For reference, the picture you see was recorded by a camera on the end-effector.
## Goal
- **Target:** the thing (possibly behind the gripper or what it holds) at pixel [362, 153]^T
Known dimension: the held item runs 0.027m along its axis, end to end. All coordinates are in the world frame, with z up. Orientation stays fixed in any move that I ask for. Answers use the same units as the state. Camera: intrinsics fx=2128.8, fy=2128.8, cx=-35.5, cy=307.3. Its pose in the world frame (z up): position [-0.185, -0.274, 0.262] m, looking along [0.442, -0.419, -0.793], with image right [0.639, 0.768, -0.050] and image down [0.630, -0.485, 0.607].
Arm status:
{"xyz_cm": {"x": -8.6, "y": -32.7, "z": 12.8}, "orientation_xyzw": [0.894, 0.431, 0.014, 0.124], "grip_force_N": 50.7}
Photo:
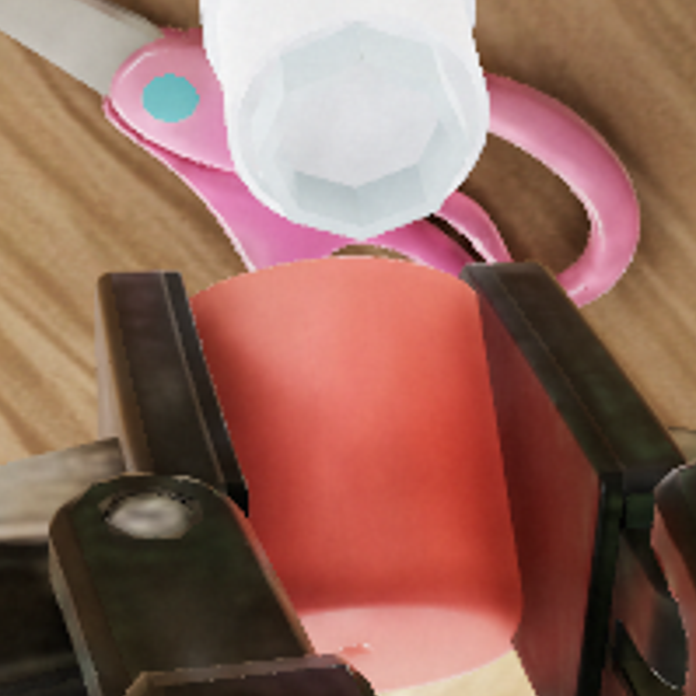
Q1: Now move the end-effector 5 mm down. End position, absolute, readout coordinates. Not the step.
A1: {"x": -8.6, "y": -32.7, "z": 12.3}
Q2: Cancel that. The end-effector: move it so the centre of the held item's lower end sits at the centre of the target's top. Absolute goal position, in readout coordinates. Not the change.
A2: {"x": -8.3, "y": -32.2, "z": 10.3}
